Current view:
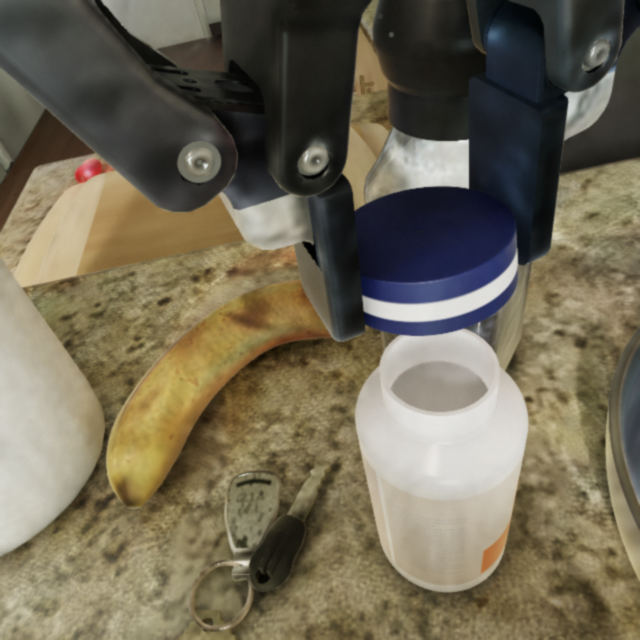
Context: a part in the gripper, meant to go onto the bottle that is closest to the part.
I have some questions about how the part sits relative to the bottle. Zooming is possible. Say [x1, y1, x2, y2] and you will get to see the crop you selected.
[320, 180, 610, 470]
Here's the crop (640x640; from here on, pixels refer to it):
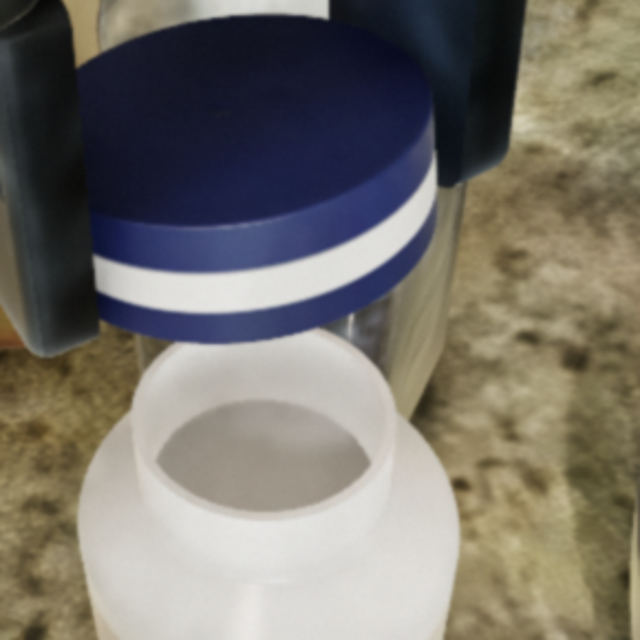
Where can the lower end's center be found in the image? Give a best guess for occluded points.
x=232, y=217
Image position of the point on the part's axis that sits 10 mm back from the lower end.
x=224, y=136
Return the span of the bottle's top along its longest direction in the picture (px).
266
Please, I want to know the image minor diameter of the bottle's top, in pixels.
201
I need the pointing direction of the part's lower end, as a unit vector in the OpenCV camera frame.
[0.21, 0.76, 0.62]
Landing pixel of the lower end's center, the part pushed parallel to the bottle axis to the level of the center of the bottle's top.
x=239, y=406
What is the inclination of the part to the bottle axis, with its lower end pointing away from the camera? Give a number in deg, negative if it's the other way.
-5.5
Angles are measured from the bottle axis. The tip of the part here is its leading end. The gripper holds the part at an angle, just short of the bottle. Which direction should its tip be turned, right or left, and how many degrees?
Left, 3.2 degrees
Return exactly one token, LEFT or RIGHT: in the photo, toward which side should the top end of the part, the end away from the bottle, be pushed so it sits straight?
RIGHT
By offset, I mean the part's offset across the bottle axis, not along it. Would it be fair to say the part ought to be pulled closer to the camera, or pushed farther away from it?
pulled
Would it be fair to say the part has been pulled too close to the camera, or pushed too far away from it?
pushed
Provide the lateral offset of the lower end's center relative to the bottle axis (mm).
3
